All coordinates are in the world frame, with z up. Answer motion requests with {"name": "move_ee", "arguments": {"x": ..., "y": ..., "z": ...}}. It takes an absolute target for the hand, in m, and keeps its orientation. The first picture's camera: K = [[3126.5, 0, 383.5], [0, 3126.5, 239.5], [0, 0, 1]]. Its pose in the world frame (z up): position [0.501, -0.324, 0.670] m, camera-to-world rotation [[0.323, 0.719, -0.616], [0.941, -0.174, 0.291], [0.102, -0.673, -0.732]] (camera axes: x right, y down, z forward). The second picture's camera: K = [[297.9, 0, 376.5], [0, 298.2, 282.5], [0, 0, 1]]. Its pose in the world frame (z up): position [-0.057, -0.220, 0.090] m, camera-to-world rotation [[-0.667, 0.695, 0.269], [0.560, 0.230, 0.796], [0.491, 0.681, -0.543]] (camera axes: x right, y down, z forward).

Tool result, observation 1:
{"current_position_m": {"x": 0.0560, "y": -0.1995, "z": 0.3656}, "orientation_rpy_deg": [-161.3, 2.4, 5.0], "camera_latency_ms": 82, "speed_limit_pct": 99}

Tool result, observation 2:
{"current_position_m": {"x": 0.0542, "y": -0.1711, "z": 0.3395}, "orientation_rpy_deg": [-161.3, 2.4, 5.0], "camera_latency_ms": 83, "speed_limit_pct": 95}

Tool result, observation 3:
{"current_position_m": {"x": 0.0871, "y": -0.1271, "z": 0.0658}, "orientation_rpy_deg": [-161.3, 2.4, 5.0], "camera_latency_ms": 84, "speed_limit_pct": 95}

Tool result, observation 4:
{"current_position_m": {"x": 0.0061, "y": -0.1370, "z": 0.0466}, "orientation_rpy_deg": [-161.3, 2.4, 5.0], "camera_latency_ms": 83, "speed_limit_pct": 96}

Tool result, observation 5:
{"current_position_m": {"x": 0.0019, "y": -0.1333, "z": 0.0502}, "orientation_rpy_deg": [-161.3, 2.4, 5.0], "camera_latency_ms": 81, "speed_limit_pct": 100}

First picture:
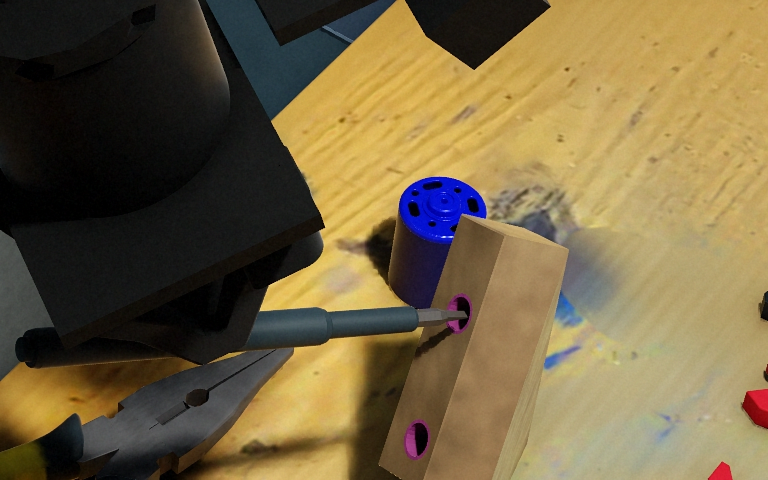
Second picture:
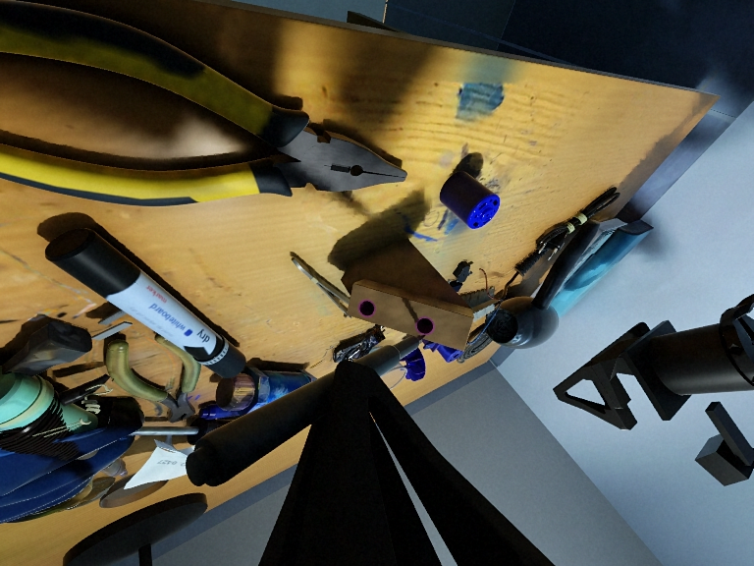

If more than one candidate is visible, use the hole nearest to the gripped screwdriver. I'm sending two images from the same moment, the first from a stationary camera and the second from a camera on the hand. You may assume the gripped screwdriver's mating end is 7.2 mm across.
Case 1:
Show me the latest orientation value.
[-161.3, 2.4, 5.0]

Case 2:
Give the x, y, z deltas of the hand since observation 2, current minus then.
{"x": -0.0523, "y": 0.0378, "z": -0.2893}

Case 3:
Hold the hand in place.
{"name": "move_ee", "arguments": {"x": 0.0019, "y": -0.1333, "z": 0.0502}}
